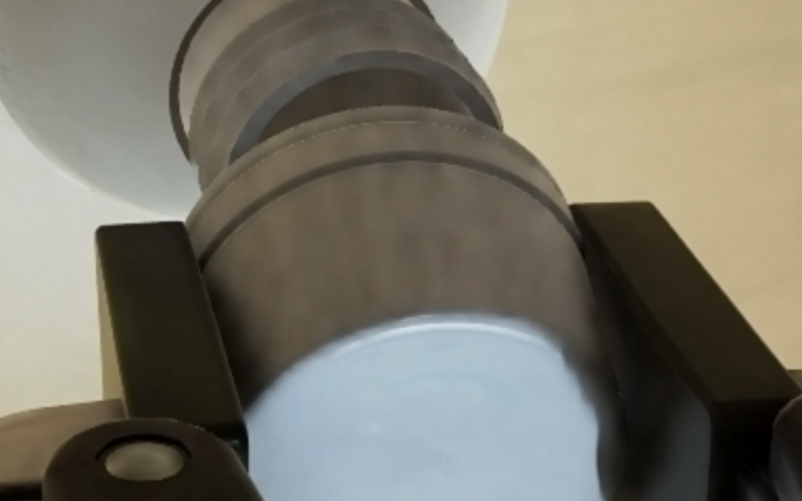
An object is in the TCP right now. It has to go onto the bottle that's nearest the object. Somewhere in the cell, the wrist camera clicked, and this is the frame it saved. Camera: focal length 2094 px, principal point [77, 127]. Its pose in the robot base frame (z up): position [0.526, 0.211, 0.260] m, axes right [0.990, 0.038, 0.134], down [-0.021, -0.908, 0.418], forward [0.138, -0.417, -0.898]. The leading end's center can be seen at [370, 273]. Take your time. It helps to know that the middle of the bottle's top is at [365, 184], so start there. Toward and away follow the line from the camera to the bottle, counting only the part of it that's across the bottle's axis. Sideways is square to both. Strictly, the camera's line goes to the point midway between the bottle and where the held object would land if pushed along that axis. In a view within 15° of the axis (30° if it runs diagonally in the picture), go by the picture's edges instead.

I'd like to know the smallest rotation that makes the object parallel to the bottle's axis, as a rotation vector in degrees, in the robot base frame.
[-9, 4, 0]
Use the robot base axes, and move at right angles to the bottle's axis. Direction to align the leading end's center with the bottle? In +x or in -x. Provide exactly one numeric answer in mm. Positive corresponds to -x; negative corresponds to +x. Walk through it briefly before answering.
Move right ≈ 3.2 mm, along [0.86, 0.52, 0.00]
Move away from the camera ≈ 0.7 mm, along [0.52, -0.86, 0.00]
x: 3.2 × 0.86 + 0.7 × 0.52 = 3.1 mm
Answer: -3.1
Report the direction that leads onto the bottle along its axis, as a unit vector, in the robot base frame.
[0.00, 0.00, -1.00]
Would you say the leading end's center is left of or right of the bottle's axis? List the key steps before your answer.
Leading end at [370, 273], bottle at [365, 184]
Gap along the axis ≈ 13.9 mm
Pushed straight on, it lands at [329, 196]
Its miss has a component of 37.8 px left
Scale that way ≈ 11.65 px/mm
Offset = 37.8 / 11.65 = 3.2 mm
Answer: Left
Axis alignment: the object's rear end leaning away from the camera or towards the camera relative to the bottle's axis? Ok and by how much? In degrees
Away, 6 deg
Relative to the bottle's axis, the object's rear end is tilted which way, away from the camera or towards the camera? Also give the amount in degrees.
Away, 6 deg
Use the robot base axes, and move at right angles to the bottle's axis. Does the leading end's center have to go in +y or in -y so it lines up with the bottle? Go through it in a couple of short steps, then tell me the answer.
Move right ≈ 3.2 mm, along [0.86, 0.52, 0.00]
Move away from the camera ≈ 0.7 mm, along [0.52, -0.86, 0.00]
y: 3.2 × 0.52 + 0.7 × -0.86 = 1.1 mm
Answer: +y
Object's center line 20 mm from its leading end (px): [417, 443]
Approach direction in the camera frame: [-0.13, -0.42, 0.90]
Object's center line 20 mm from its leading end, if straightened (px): [443, 407]
